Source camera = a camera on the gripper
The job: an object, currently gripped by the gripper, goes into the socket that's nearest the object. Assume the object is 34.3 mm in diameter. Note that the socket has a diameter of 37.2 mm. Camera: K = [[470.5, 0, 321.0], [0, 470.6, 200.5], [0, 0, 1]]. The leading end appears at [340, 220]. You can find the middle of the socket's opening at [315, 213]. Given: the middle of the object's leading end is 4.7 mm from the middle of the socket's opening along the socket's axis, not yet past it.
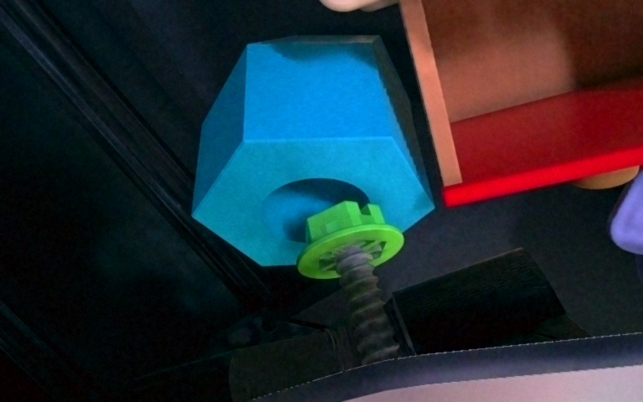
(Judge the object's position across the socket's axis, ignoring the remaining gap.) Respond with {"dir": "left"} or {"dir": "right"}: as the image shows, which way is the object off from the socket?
{"dir": "right"}
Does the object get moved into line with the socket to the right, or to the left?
left
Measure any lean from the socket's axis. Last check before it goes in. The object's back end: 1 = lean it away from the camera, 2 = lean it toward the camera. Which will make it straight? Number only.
2
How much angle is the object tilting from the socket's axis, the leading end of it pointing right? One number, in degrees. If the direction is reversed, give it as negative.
-10
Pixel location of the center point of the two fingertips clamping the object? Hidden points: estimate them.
[375, 324]
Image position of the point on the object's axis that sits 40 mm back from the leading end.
[376, 342]
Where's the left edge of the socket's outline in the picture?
[259, 218]
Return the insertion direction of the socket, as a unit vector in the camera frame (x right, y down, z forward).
[-0.07, -0.80, 0.59]
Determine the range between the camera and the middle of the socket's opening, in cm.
15.7 cm
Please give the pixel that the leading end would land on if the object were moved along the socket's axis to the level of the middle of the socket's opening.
[339, 209]
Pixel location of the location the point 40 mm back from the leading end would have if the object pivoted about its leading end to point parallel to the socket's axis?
[353, 341]
